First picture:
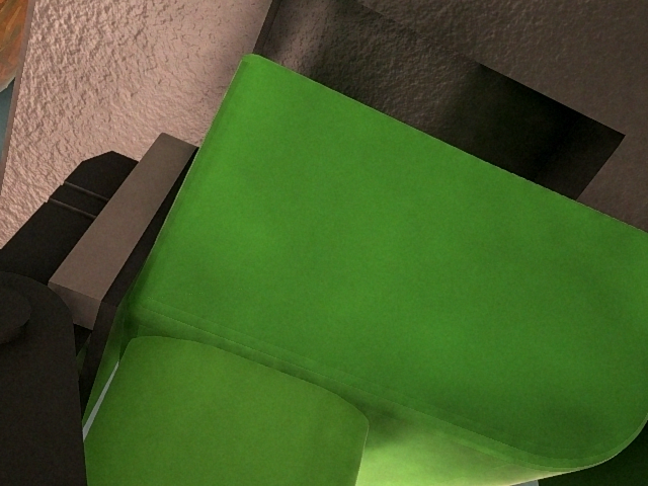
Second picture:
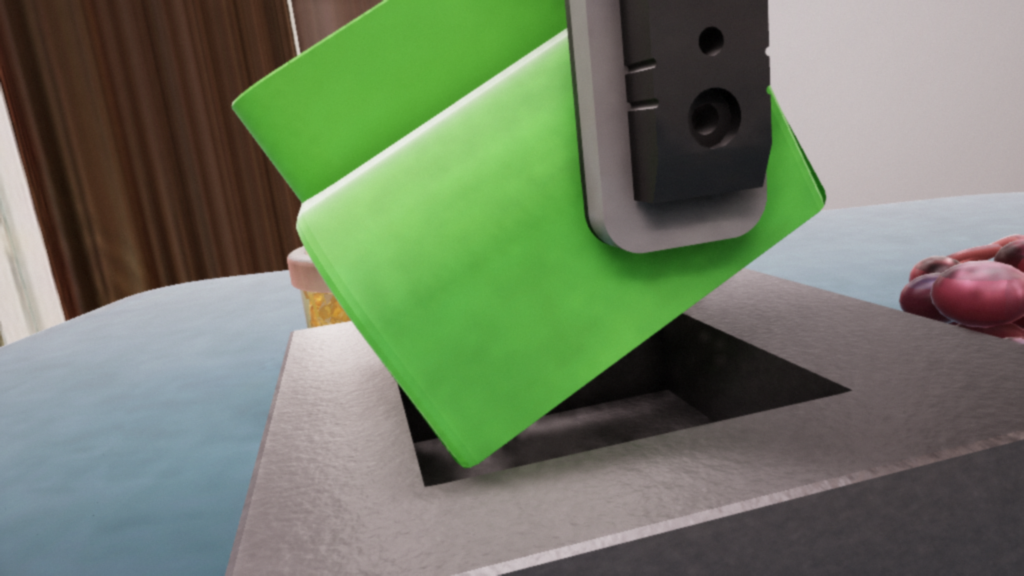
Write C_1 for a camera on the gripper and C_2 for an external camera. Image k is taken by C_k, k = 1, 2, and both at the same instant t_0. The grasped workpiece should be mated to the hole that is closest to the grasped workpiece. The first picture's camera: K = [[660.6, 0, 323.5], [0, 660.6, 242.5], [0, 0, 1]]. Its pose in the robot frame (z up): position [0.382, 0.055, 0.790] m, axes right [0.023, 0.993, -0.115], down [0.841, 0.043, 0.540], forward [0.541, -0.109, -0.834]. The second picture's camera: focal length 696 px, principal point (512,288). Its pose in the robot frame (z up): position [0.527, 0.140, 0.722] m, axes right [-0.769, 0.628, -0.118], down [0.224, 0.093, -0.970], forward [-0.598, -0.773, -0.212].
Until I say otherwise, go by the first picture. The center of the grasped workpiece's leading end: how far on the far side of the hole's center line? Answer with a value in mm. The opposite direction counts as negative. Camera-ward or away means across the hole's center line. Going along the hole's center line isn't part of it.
-0.3
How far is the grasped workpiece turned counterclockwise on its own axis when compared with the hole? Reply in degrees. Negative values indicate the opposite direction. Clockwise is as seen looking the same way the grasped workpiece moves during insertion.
1
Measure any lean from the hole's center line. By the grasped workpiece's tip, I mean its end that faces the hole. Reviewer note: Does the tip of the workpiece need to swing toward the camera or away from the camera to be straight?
The tip needs to swing 25° away from the camera.
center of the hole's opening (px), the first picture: (376,204)
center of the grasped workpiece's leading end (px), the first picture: (378,246)
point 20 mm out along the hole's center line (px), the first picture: (370,262)
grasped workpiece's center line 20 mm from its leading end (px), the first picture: (350,350)
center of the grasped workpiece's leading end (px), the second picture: (574,289)
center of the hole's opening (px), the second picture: (578,368)
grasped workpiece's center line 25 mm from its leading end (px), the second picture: (500,170)
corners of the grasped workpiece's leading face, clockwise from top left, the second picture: (407,344), (637,181), (831,203), (465,474)
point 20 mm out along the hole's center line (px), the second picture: (567,262)
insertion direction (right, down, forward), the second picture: [0.12, 0.97, 0.21]
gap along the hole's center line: 15.1 mm
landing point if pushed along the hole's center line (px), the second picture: (582,369)
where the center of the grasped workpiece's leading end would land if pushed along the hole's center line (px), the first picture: (381,203)
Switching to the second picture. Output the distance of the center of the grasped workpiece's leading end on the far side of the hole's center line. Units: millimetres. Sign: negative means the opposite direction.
-0.6
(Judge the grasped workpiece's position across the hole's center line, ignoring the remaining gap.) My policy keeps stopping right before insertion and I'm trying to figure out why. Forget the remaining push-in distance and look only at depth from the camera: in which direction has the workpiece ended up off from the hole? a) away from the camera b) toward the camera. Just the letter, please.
b
